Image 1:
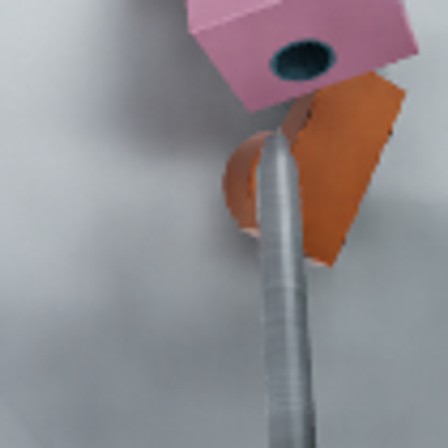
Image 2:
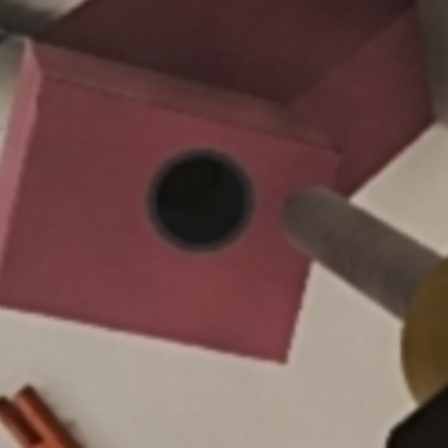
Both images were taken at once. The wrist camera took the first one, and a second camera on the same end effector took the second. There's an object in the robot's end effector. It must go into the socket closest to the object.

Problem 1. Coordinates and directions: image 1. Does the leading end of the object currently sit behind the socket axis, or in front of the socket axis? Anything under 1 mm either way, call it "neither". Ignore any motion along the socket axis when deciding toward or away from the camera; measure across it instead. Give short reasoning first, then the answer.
Image 1: leading end at (275, 135), socket at (303, 61)
Image 2: leading end at (295, 207), socket at (200, 201)
Let g be the gap along the axis, d the offset away from image 1's camera, and s the offset to the right in image 1
s ≈ -6.1 mm
In image 1 it looks 9.8 mm out along the axis: 0.78 g + 0.63 d + 0.02 s = 9.8
In image 2 it looks 6.8 mm across the axis (right is positive): 0.87 d - 0.49 s = 6.8
Solving: g = 9.2 mm, d = 4.4 mm
Answer: Behind
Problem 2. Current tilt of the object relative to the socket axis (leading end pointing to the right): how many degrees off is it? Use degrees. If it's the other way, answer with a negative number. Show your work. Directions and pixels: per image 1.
Leading end at (275, 135)
30 mm back along its center line: (285, 327)
If it were straight, that would be at (307, 319)
The difference has a component of 23.6 px to the left
At about 7.68 px/mm, that's 23.6 / 7.68 = 3.1 mm
Its tail end leans asin(3.1 / 30) = 6° that way, so its leading end points to the right
Answer: +6
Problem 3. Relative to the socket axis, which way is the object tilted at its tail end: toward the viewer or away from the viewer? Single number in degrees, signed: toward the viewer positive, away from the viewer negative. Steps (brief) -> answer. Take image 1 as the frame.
Leading end at (275, 135)
30 mm back along its center line: (285, 327)
If it were straight, that would be at (307, 319)
The difference has a component of 5.1 px away from the viewer
At about 3.02 px/mm, that's 5.1 / 3.02 = 1.7 mm
Its tail end leans asin(1.7 / 30) = 3° that way, so its leading end points toward the viewer
Answer: -3
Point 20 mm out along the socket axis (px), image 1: (326, 172)
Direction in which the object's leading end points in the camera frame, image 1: [-0.05, -0.79, 0.62]
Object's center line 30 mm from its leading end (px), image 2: (402, 276)
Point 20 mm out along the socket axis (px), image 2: (229, 243)
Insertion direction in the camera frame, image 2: [-0.33, -0.25, 0.91]
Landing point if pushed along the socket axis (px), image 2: (279, 189)
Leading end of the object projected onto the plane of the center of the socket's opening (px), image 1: (266, 86)
